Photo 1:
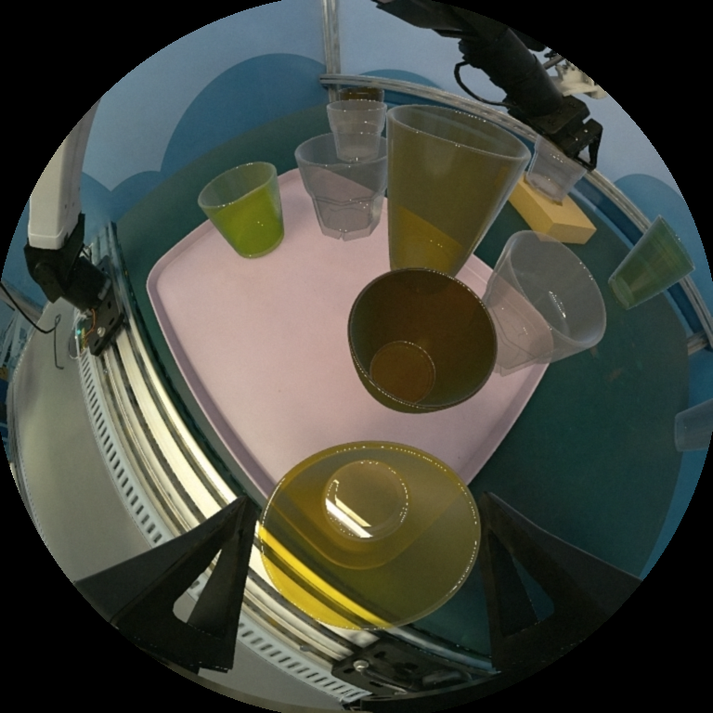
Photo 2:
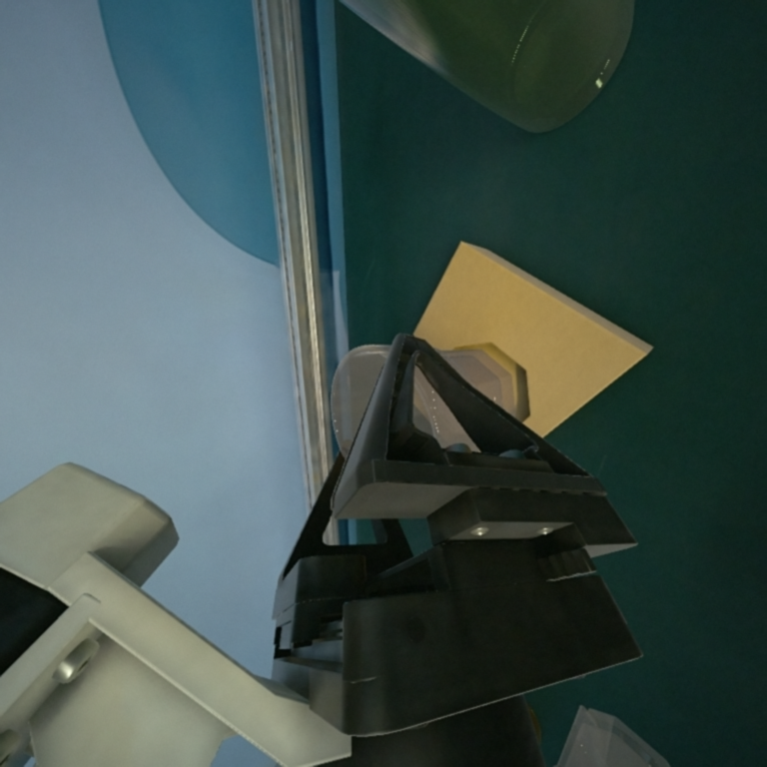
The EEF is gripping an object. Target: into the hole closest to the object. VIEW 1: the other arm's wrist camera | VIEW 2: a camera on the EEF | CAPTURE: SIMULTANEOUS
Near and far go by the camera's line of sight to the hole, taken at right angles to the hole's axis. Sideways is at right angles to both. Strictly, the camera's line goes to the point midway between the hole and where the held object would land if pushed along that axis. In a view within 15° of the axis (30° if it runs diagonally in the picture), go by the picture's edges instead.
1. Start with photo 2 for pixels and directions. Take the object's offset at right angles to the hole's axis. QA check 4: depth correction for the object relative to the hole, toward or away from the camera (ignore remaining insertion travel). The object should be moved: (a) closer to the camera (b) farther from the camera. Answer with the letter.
a
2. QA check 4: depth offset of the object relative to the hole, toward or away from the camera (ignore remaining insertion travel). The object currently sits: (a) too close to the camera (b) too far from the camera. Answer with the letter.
b
